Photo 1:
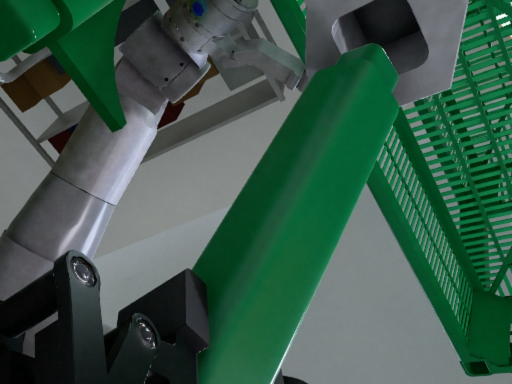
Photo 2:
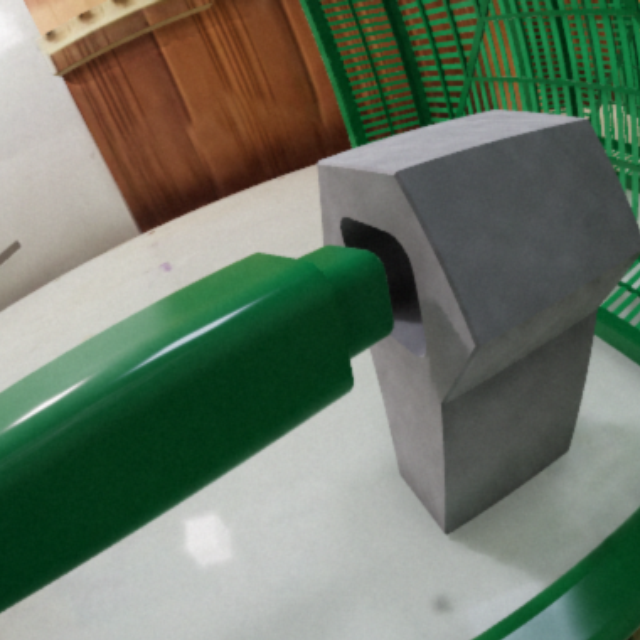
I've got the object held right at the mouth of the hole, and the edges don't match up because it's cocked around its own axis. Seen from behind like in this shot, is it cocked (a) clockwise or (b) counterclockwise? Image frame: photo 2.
b
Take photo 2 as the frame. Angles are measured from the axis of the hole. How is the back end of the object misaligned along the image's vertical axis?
Tilted down
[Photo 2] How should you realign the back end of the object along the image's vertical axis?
Tilt it up
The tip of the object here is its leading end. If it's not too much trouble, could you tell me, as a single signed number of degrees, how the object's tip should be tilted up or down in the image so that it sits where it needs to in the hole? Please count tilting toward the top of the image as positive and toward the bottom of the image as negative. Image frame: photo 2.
-3°
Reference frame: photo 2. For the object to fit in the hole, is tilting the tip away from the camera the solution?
No
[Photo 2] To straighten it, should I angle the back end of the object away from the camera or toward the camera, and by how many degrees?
Away from the camera, 16 degrees
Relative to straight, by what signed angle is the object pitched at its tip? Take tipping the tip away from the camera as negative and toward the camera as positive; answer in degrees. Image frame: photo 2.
-16°
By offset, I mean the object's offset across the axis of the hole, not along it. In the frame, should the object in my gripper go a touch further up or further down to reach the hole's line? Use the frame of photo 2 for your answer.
down
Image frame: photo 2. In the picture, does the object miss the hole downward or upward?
It misses upward in the picture.
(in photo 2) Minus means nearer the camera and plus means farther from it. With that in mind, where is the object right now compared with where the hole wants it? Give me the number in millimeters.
-5.9 mm
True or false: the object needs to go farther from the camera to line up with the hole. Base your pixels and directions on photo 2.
True
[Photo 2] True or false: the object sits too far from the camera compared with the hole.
False
